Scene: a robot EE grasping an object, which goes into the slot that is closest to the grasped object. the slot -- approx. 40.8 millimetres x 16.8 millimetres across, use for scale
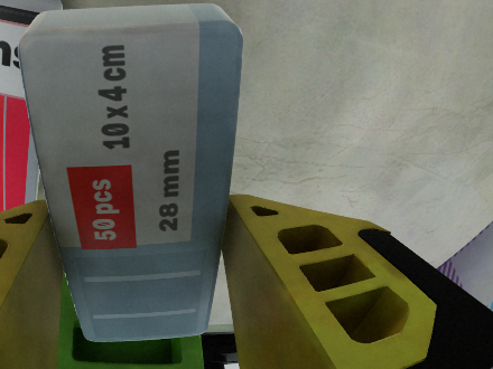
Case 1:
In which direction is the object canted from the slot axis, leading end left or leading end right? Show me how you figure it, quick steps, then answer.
Leading end at (145, 323)
50 mm back along its center line: (139, 222)
If it were straight, that would be at (200, 262)
The difference has a component of 56.1 px left
At about 4.26 px/mm, that's 56.1 / 4.26 = 13.2 mm
Its rear end leans asin(13.2 / 50) = 15° that way, so its leading end points right
So: right
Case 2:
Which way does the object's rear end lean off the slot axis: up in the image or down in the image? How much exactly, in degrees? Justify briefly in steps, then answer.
Leading end at (145, 323)
50 mm back along its center line: (139, 222)
If it were straight, that would be at (200, 262)
The difference has a component of 40.5 px up in the image
At about 3.74 px/mm, that's 40.5 / 3.74 = 10.8 mm
Its rear end leans asin(10.8 / 50) = 12° that way, so its leading end points down in the image
So: up, 12 degrees
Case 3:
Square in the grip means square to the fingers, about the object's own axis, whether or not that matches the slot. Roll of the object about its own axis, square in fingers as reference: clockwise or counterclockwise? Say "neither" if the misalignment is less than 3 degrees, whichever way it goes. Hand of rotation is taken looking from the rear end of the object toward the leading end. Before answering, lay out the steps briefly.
Across its leading end, its midline runs from (88, 325) to (201, 318)
Square in the fingers, that would run from (88, 324) to (201, 319)
So it's rolled about 2° counterclockwise
So: neither
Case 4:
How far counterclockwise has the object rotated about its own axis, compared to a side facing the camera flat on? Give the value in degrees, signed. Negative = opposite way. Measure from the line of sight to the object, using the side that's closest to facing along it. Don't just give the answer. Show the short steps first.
Across its leading end, its midline runs from (88, 325) to (201, 318)
Square to the camera, that would run from (88, 324) to (201, 319)
So it's rolled about 1° counterclockwise
So: 1
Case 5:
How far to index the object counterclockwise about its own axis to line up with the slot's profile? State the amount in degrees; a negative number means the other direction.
0
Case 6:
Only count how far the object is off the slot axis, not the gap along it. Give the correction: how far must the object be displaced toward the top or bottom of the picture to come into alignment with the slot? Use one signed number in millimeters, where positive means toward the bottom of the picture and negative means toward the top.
+1.3 mm
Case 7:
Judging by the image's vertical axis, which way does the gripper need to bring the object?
Down
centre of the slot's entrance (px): (128, 343)
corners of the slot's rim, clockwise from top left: (73, 319), (179, 324), (182, 363), (71, 360)
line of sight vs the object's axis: 29 degrees
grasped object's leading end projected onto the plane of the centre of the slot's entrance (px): (128, 340)
